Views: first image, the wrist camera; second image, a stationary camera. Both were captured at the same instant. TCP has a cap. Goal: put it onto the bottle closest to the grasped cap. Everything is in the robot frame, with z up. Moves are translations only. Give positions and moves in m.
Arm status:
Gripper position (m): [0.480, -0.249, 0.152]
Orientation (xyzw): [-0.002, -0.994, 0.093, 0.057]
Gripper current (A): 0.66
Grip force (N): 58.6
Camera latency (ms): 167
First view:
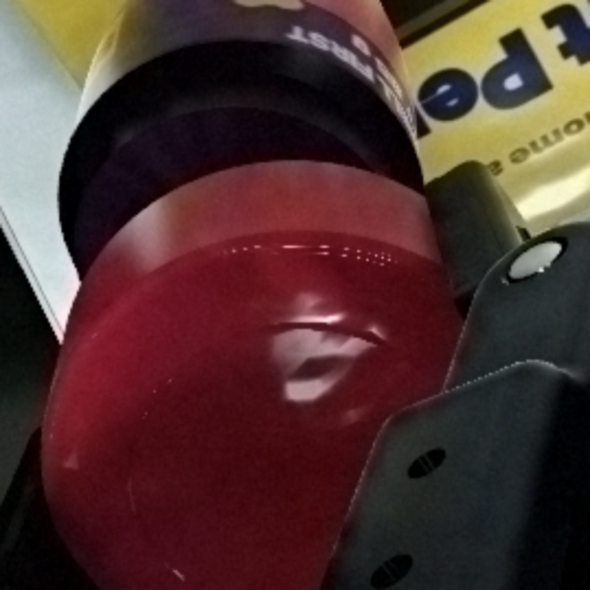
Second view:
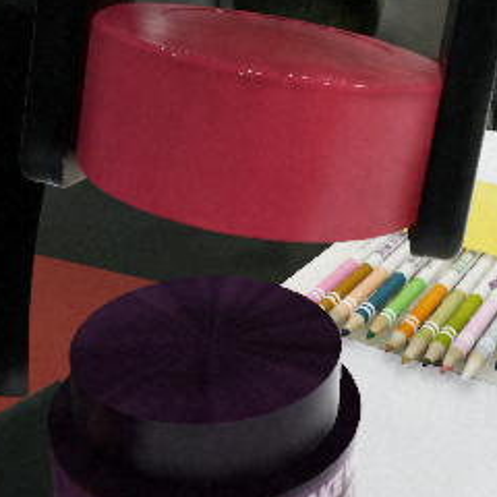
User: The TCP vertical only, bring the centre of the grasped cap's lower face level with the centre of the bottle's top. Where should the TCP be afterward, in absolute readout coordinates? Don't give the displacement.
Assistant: [0.480, -0.249, 0.123]
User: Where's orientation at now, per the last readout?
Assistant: [-0.002, -0.994, 0.093, 0.057]
